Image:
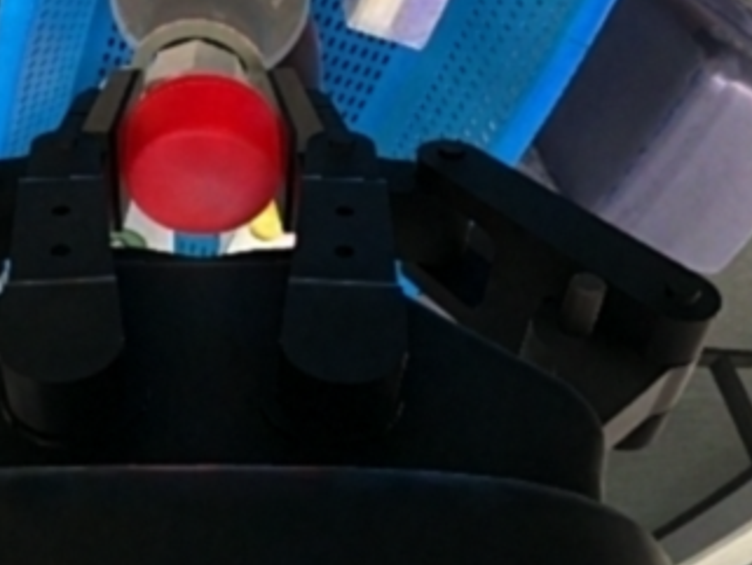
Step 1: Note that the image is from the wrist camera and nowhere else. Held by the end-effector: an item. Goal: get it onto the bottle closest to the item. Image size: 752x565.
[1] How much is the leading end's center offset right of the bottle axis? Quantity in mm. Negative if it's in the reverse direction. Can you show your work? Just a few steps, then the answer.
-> Leading end at (202, 135), bottle at (192, 116)
Gap along the axis ≈ 11.1 mm
Pushed straight on, it lands at (206, 104)
Its miss has a component of 12.0 px right
Scale that way ≈ 4.55 px/mm
Offset = 12.0 / 4.55 = 2.6 mm
Answer: 2.6

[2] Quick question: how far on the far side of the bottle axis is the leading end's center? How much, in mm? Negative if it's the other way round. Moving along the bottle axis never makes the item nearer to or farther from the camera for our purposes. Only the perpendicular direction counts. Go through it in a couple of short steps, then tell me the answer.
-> Leading end at (202, 135), bottle at (192, 116)
Gap along the axis ≈ 11.1 mm
Pushed straight on, it lands at (206, 104)
Its miss has a component of 13.4 px closer to the camera
Scale that way ≈ 3.68 px/mm
Offset = 13.4 / 3.68 = 3.6 mm
Answer: -3.6

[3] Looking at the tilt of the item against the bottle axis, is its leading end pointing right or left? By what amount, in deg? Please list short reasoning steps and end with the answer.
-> Leading end at (202, 135)
10 mm back along its center line: (202, 167)
If it were straight, that would be at (199, 166)
The difference has a component of 3.6 px right
At about 5.19 px/mm, that's 3.6 / 5.19 = 0.7 mm
Its tail end leans asin(0.7 / 10) = 4° that way, so its leading end points left
Answer: 4 degrees left
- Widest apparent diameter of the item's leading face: 149 px
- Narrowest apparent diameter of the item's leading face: 116 px
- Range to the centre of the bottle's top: 15.2 cm
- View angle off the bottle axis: 36 degrees
